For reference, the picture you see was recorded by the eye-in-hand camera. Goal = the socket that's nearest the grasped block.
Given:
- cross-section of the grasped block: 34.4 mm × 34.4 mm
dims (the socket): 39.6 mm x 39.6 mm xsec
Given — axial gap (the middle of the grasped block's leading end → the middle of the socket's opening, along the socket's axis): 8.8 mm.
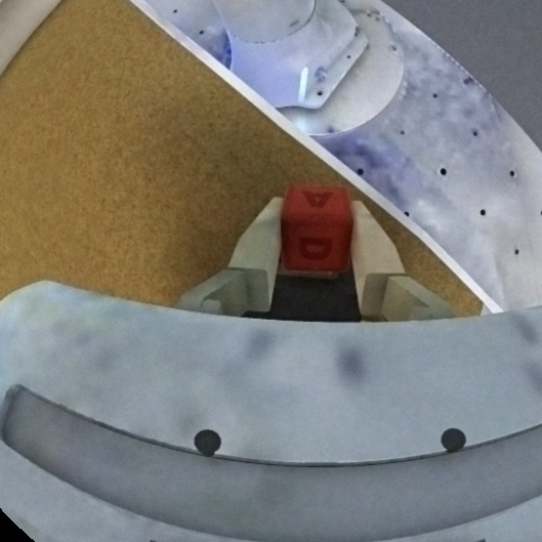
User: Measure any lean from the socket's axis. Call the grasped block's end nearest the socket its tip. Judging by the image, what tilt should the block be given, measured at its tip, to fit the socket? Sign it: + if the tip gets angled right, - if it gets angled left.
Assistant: -3°
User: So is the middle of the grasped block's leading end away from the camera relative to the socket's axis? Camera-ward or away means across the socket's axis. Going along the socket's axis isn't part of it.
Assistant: No
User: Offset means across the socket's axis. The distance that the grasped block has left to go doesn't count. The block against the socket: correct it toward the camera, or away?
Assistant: away
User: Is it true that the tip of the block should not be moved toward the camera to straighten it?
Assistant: No
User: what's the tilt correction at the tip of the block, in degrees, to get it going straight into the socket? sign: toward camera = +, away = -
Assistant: +10°
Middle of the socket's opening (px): (299, 254)
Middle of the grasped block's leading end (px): (315, 253)
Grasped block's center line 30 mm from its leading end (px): (317, 206)
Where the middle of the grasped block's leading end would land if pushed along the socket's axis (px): (314, 266)
